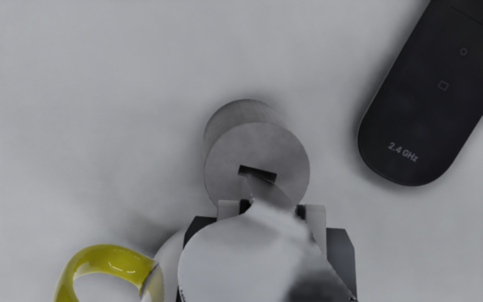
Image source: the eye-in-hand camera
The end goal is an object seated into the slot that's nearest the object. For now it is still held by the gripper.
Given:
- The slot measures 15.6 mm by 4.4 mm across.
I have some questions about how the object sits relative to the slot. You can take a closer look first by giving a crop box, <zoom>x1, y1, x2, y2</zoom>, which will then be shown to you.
<zoom>210, 140, 340, 270</zoom>
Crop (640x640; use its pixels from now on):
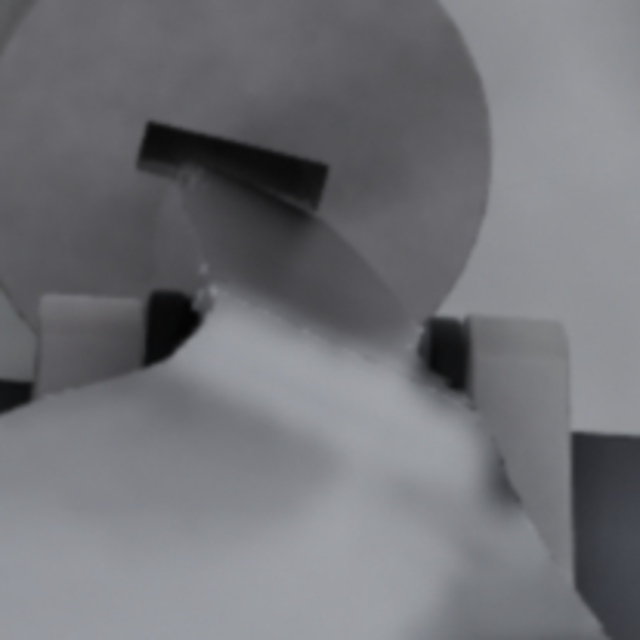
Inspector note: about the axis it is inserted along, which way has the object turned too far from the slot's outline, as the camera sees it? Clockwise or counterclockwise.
clockwise
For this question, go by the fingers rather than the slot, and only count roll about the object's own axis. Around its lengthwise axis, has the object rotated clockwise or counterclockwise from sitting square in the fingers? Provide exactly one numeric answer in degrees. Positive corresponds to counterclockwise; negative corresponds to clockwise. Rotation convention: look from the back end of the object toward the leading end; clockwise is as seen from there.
-21
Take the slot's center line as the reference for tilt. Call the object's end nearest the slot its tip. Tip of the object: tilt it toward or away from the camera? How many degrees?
Toward, 14°
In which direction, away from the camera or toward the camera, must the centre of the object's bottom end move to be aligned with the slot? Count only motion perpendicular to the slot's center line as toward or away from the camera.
toward
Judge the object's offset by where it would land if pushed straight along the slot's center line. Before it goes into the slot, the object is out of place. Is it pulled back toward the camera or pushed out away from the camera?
Pushed out
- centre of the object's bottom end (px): (247, 205)
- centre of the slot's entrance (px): (232, 167)
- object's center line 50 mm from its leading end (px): (266, 255)
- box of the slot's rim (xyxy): [134, 120, 330, 214]
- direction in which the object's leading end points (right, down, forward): [0.01, -0.01, 1.00]
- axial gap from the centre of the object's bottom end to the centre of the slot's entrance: 1.3 mm
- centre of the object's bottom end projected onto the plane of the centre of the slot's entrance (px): (245, 200)
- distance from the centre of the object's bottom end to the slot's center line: 3.0 mm
